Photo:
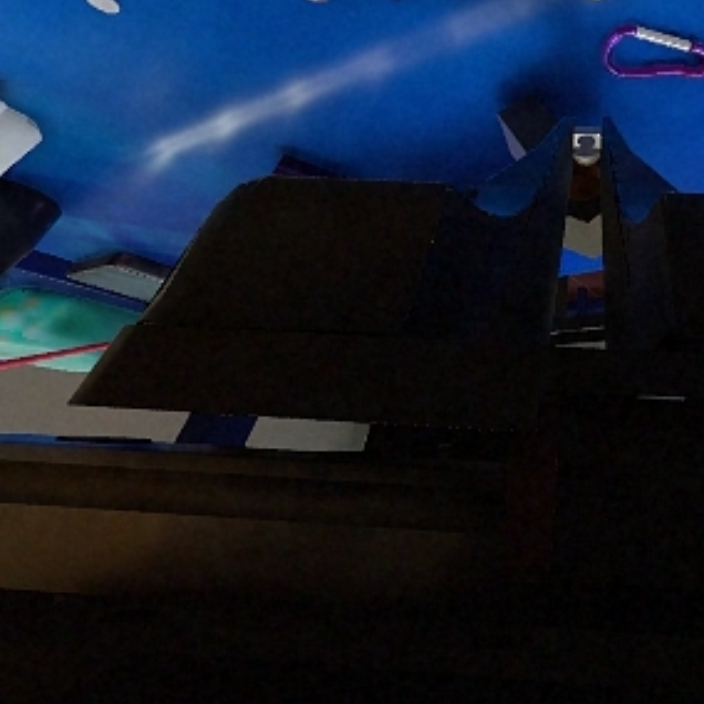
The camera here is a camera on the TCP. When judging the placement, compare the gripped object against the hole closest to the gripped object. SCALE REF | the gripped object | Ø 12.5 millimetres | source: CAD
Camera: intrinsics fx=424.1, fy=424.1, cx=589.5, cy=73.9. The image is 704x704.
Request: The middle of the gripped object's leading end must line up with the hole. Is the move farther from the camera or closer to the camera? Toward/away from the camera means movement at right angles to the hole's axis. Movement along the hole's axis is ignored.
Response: Closer
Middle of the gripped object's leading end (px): (586, 154)
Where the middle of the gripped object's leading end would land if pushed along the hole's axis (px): (587, 162)
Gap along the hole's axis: 0.0052 m
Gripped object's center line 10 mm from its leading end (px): (586, 136)
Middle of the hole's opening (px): (582, 179)

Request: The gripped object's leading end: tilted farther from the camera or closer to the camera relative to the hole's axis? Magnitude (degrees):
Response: Closer, 4.8°
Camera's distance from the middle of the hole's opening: 16.2 cm
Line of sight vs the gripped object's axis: 40.1°
